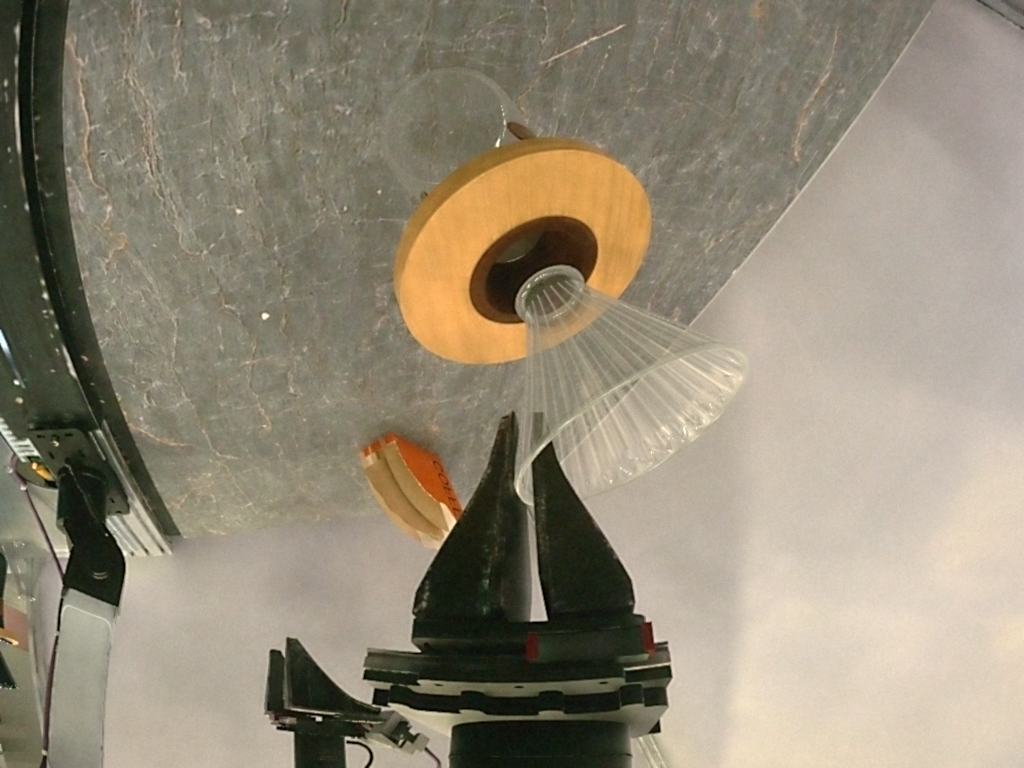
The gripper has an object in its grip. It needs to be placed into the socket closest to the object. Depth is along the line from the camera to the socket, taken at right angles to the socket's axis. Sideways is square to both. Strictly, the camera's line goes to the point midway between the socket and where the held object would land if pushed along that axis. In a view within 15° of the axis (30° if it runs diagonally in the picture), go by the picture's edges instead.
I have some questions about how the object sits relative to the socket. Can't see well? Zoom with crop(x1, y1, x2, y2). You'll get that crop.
crop(400, 230, 720, 550)
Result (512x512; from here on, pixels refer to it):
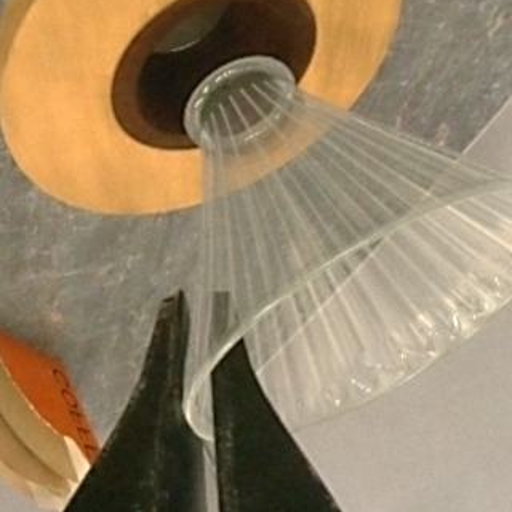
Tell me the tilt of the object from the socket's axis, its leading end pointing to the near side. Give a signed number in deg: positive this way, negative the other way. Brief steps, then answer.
Leading end at (238, 102)
50 mm back along its center line: (324, 236)
If it were straight, that would be at (325, 240)
The difference has a component of 4.1 px to the near side
At about 1.7 px/mm, that's 4.1 / 1.7 = 2.4 mm
Its rear end leans asin(2.4 / 50) = 3° that way, so its leading end points to the far side
=> -3
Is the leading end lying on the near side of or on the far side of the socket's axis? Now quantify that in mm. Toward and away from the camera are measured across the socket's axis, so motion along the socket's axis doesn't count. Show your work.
Leading end at (238, 102), socket at (218, 71)
Gap along the axis ≈ 4.3 mm
Pushed straight in, it lands at (232, 92)
Its miss has a component of 24.8 px to the far side
Scale that way ≈ 2.27 px/mm
Offset = 24.8 / 2.27 = 10.9 mm
=> far side, 10.9 mm
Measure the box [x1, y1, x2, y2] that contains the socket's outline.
[139, 2, 293, 133]
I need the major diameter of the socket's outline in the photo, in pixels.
170 px
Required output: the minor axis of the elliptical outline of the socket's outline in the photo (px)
111 px
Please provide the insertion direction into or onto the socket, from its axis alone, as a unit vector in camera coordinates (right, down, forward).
[-0.38, -0.78, 0.49]
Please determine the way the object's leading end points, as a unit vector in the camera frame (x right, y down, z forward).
[-0.37, -0.76, 0.54]
